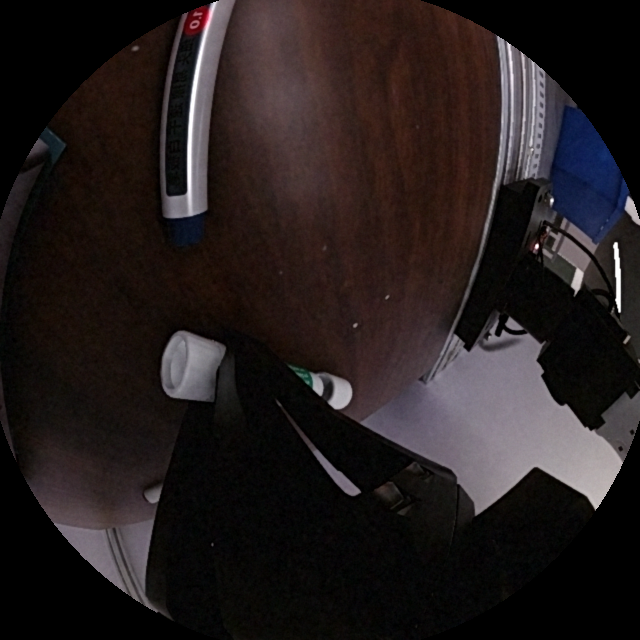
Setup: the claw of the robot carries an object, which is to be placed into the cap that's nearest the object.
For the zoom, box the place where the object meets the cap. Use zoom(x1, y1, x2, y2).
zoom(250, 320, 350, 420)
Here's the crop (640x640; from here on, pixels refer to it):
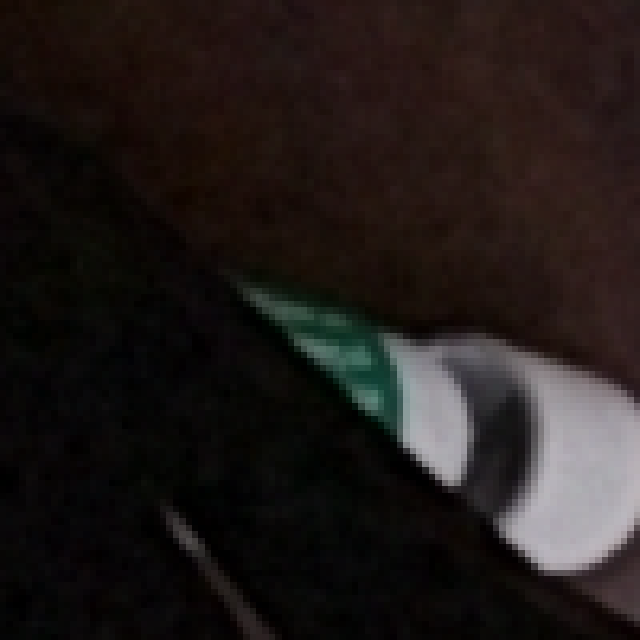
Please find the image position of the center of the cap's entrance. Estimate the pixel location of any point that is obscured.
[440, 445]
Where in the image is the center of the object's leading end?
[392, 435]
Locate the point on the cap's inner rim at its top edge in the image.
[461, 345]
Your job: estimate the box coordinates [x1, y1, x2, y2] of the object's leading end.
[315, 344, 474, 526]
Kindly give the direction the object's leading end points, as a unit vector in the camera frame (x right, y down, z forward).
[0.47, 0.31, 0.82]
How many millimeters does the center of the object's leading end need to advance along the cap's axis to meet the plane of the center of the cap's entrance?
4 mm
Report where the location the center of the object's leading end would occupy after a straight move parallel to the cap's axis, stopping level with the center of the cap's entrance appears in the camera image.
[416, 440]
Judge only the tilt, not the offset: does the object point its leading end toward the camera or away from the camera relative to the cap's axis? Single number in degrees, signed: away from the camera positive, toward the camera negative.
4
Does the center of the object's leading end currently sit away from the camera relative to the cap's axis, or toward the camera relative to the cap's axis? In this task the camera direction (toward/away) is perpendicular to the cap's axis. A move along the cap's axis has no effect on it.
away
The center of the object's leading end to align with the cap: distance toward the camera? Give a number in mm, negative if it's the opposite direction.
2
